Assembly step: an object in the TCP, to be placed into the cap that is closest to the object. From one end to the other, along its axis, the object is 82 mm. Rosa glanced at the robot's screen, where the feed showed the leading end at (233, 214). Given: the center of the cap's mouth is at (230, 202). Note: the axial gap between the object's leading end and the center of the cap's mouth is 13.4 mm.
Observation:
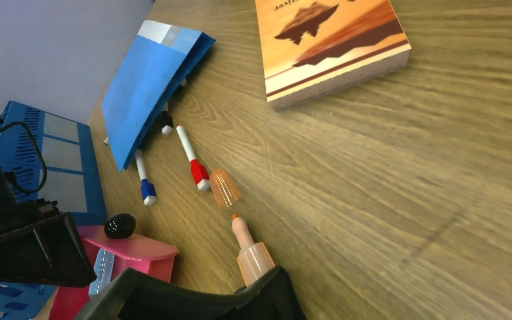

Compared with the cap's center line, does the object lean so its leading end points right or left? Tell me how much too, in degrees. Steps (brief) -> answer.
Leading end at (233, 214)
50 mm back along its center line: (259, 271)
If it were straight, that would be at (260, 270)
The difference has a component of 1.8 px left
At about 1.36 px/mm, that's 1.8 / 1.36 = 1.3 mm
Its back end leans asin(1.3 / 50) = 1° that way, so its leading end points right
=> Right, 1 degree
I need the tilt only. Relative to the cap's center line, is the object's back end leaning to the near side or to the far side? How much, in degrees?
Near side, 2 degrees
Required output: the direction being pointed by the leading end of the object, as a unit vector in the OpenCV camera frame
[-0.45, -0.71, 0.54]
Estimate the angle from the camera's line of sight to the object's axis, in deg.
69 degrees
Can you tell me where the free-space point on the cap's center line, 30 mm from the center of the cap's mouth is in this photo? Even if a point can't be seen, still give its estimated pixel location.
(243, 230)
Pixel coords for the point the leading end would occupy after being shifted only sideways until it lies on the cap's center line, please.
(235, 214)
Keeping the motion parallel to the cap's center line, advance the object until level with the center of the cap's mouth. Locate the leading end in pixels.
(228, 201)
